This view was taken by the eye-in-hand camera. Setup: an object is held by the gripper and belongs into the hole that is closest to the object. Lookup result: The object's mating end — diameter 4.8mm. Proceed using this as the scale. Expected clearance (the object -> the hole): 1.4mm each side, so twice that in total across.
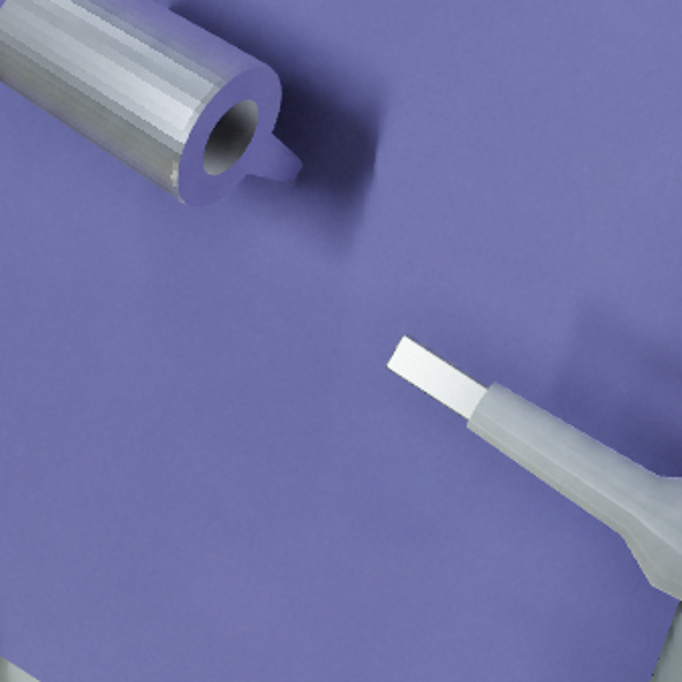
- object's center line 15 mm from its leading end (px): (562, 456)
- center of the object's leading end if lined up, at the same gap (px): (461, 279)
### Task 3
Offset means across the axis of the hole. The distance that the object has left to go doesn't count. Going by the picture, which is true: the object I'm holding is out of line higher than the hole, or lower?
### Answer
lower
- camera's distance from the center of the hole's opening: 8.7 cm
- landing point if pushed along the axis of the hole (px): (154, 191)
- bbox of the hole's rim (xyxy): [202, 99, 258, 175]
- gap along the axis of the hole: 25.2 mm
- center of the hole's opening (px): (231, 137)
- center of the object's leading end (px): (396, 349)
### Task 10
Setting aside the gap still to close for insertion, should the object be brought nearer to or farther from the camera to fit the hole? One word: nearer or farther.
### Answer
farther
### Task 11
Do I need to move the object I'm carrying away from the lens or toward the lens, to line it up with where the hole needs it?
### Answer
I need to move it away from the lens.
